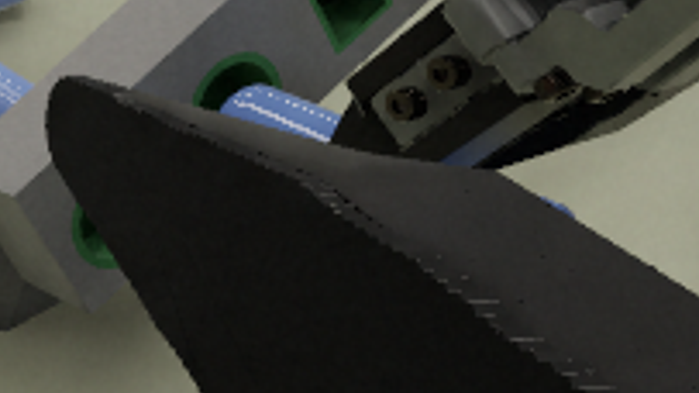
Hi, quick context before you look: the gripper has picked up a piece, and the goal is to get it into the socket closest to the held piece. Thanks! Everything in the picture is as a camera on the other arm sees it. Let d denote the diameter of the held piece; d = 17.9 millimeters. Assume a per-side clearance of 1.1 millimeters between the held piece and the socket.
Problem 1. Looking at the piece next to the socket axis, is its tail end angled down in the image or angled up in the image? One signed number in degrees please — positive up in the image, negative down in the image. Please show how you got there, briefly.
Leading end at (244, 122)
10 mm back along its center line: (282, 139)
If it were straight, that would be at (284, 134)
The difference has a component of 5.1 px down in the image
At about 4.92 px/mm, that's 5.1 / 4.92 = 1.0 mm
Its tail end leans asin(1.0 / 10) = 6° that way, so its leading end points up in the image
Final answer: -6
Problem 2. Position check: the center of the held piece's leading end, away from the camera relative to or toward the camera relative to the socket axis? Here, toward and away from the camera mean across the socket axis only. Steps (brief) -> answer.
Leading end at (244, 122), socket at (236, 107)
Gap along the axis ≈ 6.8 mm
Pushed straight in, it lands at (219, 115)
Its miss has a component of 12.7 px toward the camera
Scale that way ≈ 3.49 px/mm
Offset = 12.7 / 3.49 = 3.6 mm
Final answer: toward
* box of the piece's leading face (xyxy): [208, 82, 281, 161]
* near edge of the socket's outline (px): (201, 97)
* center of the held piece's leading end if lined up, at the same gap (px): (261, 115)
